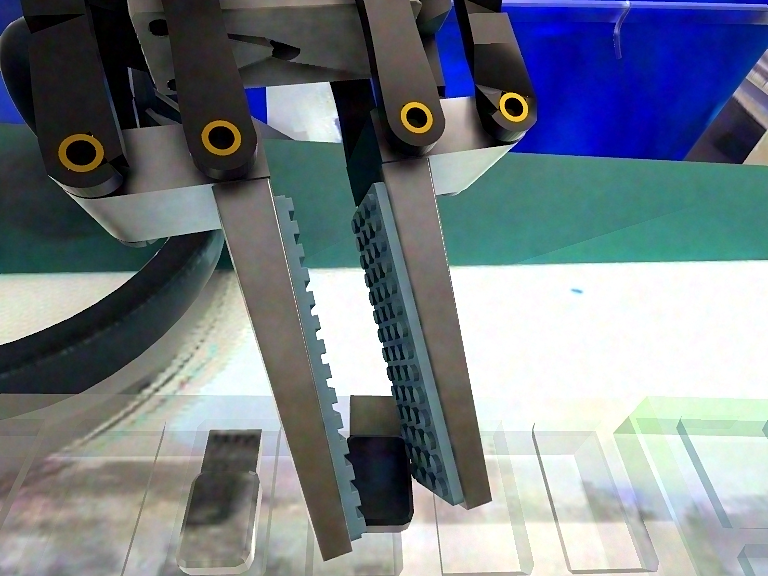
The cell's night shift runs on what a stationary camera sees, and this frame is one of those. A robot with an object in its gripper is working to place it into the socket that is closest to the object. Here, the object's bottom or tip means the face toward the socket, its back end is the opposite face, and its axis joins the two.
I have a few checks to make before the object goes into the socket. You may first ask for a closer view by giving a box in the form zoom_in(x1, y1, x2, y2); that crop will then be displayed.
zoom_in(230, 286, 520, 576)
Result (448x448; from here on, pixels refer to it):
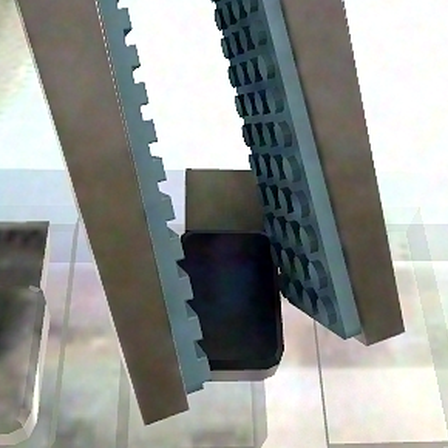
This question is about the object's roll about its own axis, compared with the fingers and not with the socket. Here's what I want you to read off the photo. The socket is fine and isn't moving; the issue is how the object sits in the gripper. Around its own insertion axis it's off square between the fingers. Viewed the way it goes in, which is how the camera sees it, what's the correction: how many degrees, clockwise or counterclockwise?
17 degrees counterclockwise
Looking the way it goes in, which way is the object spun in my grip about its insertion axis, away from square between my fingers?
Clockwise
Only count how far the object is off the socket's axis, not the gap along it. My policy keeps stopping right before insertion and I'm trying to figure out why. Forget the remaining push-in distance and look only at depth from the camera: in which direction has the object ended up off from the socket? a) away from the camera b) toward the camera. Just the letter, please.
a
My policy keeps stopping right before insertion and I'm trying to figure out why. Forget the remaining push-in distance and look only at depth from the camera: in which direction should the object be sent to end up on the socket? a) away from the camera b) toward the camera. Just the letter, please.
b
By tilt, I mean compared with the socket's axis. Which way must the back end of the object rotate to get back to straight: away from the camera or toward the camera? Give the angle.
Away from the camera, 2°
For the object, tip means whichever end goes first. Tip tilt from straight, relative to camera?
2° away from the camera.
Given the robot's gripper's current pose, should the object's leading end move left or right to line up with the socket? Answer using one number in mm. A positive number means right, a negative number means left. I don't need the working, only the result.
-3.7
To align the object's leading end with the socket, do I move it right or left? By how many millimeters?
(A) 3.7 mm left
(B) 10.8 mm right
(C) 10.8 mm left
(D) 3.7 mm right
A
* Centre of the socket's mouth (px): [192, 316]
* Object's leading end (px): [223, 276]
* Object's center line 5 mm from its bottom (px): [226, 263]
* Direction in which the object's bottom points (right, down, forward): [-0.10, 0.66, 0.75]
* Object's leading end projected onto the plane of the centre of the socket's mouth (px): [223, 280]
